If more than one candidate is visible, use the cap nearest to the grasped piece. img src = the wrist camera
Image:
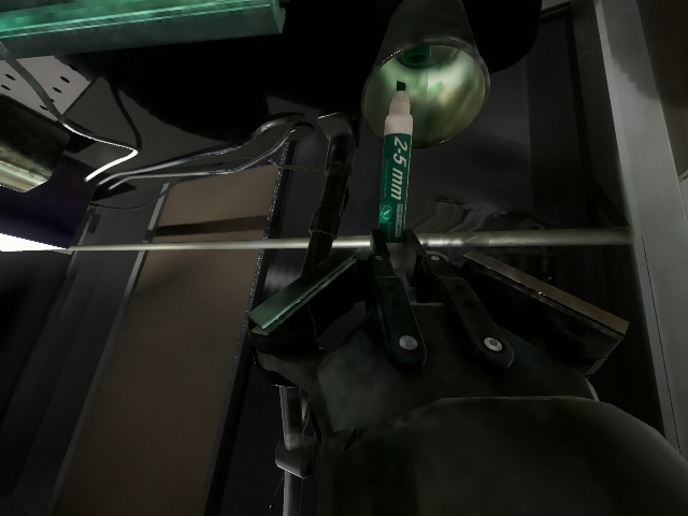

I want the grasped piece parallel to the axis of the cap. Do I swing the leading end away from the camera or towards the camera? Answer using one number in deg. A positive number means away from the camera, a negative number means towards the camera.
-6
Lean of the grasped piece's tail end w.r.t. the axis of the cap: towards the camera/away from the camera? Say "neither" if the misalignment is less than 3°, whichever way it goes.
Towards
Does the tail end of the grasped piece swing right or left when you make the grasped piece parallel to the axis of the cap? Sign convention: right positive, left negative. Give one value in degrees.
+1
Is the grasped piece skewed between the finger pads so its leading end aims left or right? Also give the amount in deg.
0°
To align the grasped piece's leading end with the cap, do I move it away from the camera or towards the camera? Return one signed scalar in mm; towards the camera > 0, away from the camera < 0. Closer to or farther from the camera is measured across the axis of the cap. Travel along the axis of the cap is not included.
-12.0
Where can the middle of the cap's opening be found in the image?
(416, 59)
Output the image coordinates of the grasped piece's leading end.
(400, 81)
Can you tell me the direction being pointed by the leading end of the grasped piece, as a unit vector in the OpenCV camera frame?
[0.03, -0.98, -0.21]
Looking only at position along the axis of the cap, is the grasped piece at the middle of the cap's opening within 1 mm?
No
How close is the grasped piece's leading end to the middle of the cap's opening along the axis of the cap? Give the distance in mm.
14.4 mm
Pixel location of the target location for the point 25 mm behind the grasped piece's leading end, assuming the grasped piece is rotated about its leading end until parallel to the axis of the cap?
(398, 127)
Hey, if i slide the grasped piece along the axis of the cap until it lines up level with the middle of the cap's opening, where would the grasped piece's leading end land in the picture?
(402, 51)
